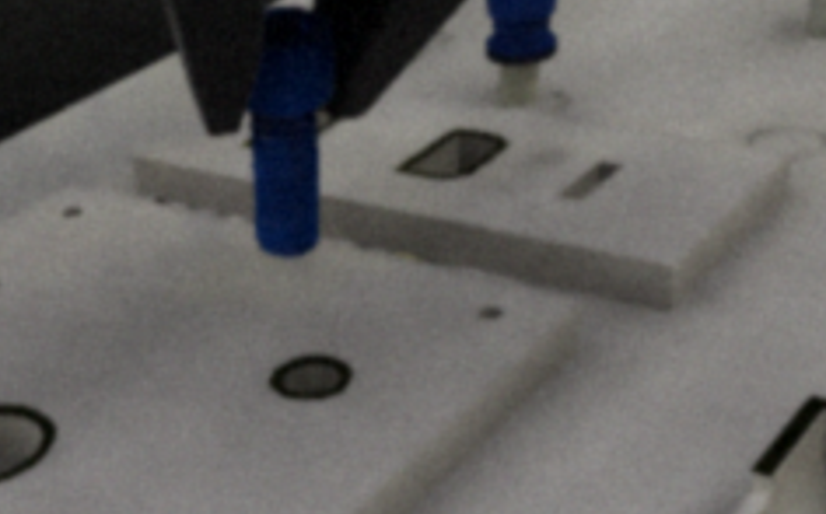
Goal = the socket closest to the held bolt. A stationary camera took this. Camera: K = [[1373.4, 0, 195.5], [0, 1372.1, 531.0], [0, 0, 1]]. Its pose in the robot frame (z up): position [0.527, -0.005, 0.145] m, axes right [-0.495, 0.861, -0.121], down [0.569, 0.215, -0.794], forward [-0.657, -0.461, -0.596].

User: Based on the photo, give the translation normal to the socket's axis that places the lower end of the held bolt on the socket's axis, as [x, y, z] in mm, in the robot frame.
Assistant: [-8.9, -3.0, 0.0]

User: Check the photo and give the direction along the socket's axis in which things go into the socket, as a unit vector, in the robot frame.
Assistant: [0.00, 0.00, -1.00]

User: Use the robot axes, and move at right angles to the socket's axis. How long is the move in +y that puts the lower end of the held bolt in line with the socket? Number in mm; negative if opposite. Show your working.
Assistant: Move right ≈ 1.7 mm, along [-0.48, 0.88, 0.00]
Move away from the camera ≈ 9.2 mm, along [-0.88, -0.48, 0.00]
y: 1.7 × 0.88 + 9.2 × -0.48 = -2.9 mm
Final answer: -2.9

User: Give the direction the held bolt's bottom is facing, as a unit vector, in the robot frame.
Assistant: [-0.07, -0.09, -0.99]

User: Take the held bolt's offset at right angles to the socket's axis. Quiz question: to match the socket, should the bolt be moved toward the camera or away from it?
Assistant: Away from it

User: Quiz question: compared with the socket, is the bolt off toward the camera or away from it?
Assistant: Toward it

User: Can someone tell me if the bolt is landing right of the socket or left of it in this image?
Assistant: It's landing left of it.
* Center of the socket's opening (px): (311, 377)
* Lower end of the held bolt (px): (287, 241)
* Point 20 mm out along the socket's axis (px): (301, 254)
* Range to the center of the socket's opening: 20.5 cm
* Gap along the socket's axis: 26.5 mm
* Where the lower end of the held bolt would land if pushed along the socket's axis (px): (302, 411)
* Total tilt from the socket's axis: 6°
